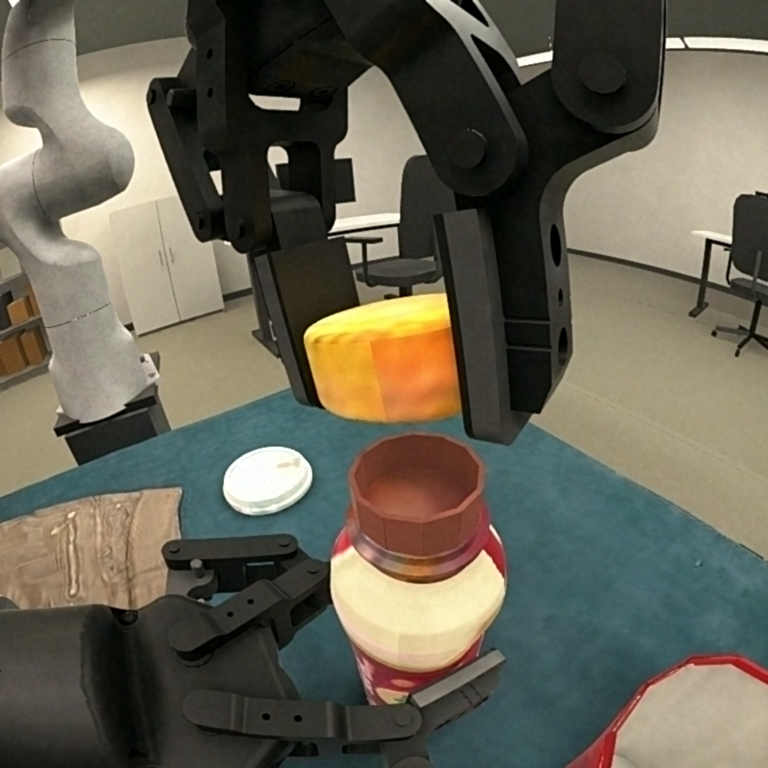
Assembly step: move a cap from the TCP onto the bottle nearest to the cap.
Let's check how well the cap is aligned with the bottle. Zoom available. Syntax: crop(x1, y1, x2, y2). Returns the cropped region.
crop(200, 240, 580, 620)
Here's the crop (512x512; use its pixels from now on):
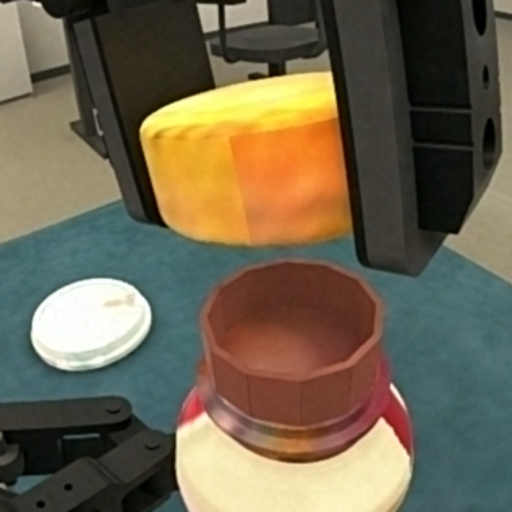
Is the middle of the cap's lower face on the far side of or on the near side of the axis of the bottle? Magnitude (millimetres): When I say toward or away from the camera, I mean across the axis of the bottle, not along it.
0.4 mm to the far side
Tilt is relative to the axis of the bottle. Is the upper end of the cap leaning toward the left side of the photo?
Yes
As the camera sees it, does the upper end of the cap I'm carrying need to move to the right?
Yes
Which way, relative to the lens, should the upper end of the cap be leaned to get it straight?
Toward the lens
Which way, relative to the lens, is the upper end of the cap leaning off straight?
Away from the lens
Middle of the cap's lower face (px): [287, 195]
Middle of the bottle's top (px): [291, 310]
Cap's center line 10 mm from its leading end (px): [276, 134]
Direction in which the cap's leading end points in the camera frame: [0.19, 0.92, 0.36]
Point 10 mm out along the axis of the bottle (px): [290, 265]
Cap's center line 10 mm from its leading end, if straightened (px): [284, 136]
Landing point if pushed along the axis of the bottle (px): [292, 309]
